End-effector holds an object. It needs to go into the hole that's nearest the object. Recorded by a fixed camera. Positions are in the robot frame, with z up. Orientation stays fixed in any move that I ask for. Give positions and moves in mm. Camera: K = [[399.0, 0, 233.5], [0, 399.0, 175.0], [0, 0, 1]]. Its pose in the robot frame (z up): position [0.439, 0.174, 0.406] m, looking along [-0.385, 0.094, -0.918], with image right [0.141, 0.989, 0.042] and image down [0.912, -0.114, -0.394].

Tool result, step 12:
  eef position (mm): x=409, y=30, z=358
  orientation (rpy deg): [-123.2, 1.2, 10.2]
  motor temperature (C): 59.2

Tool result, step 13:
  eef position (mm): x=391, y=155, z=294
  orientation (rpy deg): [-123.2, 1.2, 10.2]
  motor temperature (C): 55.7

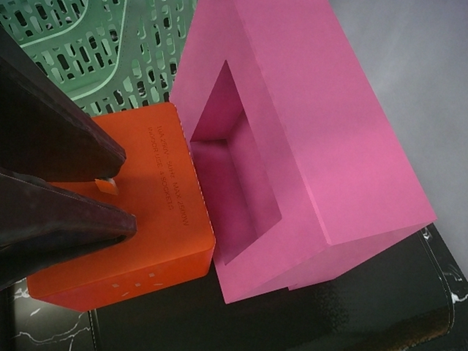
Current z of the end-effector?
294
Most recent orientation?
[-123.2, 1.2, 10.2]
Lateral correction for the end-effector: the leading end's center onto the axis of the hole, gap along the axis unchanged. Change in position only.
x=0, y=6, z=20
